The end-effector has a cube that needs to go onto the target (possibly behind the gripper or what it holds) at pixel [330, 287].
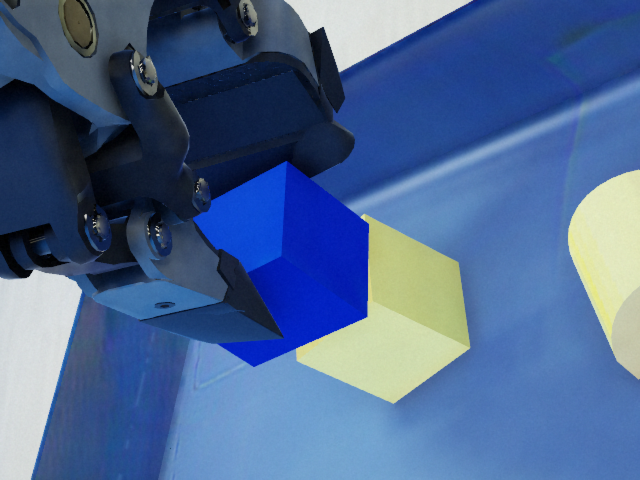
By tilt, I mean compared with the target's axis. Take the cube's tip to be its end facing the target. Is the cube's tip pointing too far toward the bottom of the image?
Yes
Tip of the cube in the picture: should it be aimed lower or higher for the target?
higher
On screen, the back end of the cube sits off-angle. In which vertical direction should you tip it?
Down
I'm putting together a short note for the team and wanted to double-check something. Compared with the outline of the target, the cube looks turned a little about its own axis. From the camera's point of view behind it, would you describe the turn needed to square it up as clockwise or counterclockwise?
Counterclockwise
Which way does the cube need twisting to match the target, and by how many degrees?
Counterclockwise, 7°
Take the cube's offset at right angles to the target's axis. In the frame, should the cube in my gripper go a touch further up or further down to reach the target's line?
up
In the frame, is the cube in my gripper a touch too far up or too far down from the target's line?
down
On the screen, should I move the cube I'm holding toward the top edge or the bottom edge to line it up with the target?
top
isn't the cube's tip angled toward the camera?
no
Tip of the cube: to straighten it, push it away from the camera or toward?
Toward
